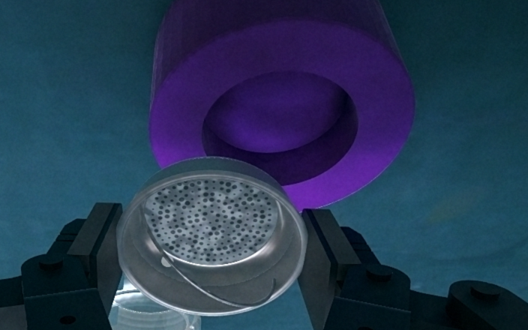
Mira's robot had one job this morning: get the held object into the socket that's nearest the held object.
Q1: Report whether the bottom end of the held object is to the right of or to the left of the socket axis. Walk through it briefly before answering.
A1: Leading end at (210, 216), socket at (278, 134)
Gap along the axis ≈ 42.9 mm
Pushed straight in, it lands at (208, 117)
Its miss has a component of 68.6 px to the left
Scale that way ≈ 2.95 px/mm
Offset = 68.6 / 2.95 = 23.3 mm
Answer: left

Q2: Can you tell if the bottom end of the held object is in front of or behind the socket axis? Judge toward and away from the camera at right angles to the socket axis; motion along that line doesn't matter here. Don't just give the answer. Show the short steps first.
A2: Leading end at (210, 216), socket at (278, 134)
Gap along the axis ≈ 42.9 mm
Pushed straight in, it lands at (208, 117)
Its miss has a component of 24.1 px toward the viewer
Scale that way ≈ 2.19 px/mm
Offset = 24.1 / 2.19 = 11.0 mm
Answer: in front

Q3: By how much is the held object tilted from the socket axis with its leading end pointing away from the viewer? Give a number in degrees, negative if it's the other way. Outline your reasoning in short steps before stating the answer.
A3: If it were straight, the held object would be seen about 51° from end-on
It's seen about 39° from end-on
Its tail end leans 51 - 39 = 12° toward the viewer, so its leading end points away from the viewer
Answer: +12

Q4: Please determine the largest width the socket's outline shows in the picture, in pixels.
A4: 158

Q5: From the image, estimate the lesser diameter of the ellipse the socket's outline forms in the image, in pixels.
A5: 114

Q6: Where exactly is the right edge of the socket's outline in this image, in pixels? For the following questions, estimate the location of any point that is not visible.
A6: (358, 126)

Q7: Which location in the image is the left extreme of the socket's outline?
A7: (201, 142)

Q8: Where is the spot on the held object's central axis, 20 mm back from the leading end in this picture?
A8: (210, 264)

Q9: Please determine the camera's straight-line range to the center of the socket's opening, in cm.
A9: 19.9 cm

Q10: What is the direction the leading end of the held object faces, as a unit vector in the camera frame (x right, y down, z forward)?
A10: [0.04, -0.61, 0.79]

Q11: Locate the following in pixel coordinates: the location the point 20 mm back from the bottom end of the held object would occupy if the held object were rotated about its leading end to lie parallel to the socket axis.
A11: (212, 274)
